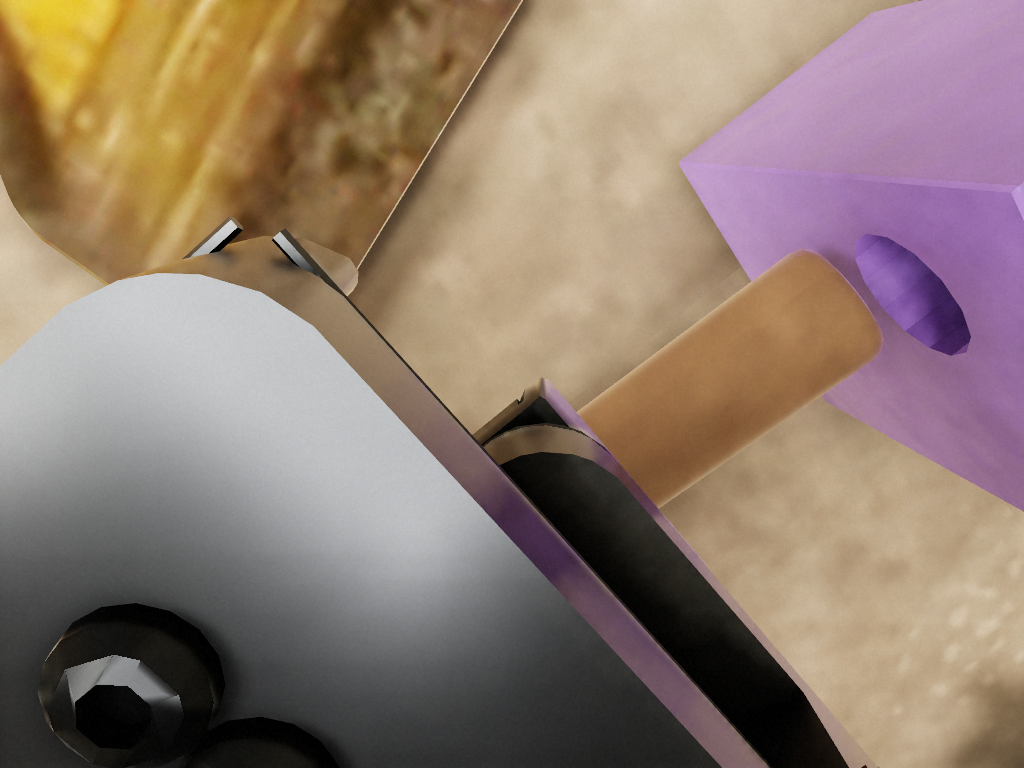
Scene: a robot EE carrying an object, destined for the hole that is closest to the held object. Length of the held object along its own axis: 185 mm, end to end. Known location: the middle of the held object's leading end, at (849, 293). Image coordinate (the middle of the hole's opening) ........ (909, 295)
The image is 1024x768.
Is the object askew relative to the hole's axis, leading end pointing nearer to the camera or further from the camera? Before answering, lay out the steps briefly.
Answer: If it were straight, the object would be seen about 70° from end-on
It's seen about 81° from end-on
Its rear end leans 81 - 70 = 11° further from the camera, so its leading end points nearer to the camera
Final answer: Nearer
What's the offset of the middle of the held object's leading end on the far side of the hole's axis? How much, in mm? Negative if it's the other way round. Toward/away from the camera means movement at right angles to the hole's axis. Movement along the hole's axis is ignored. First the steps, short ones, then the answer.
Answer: Leading end at (849, 293), hole at (909, 295)
Gap along the axis ≈ 3.6 mm
Pushed straight in, it lands at (869, 277)
Its miss has a component of 17.7 px further from the camera
Scale that way ≈ 2.97 px/mm
Offset = 17.7 / 2.97 = 6.0 mm
Final answer: 6.0
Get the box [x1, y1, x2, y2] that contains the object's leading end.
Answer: [809, 242, 890, 343]
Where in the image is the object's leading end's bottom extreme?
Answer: (890, 344)
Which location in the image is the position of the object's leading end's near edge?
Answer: (856, 284)
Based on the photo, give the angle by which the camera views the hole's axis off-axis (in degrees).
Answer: 68
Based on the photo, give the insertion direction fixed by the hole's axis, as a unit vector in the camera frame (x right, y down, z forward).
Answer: [0.79, -0.61, -0.03]
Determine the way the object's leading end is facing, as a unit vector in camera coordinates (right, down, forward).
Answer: [0.78, -0.59, -0.22]
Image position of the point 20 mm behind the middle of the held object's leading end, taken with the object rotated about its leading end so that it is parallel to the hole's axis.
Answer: (734, 380)
